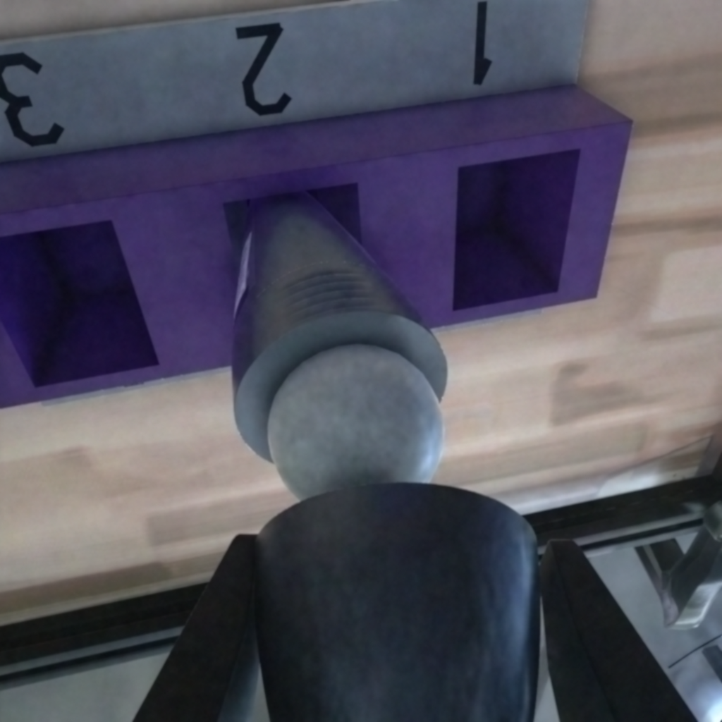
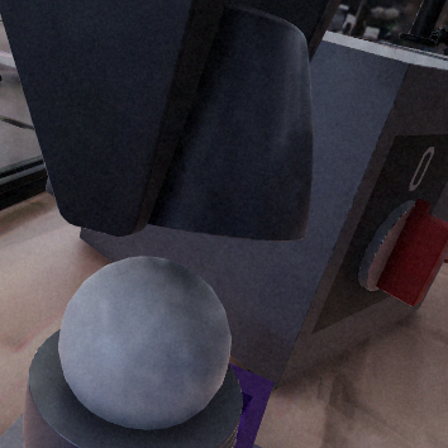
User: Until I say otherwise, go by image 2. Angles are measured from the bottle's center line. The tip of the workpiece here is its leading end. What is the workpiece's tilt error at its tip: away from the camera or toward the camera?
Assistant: The tip is off by 15° toward the camera.
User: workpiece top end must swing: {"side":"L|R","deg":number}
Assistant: {"side":"R","deg":4}
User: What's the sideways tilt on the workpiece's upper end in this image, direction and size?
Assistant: Left, 4°
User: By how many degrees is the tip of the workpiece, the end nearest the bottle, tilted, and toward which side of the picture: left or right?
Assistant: 4° to the right
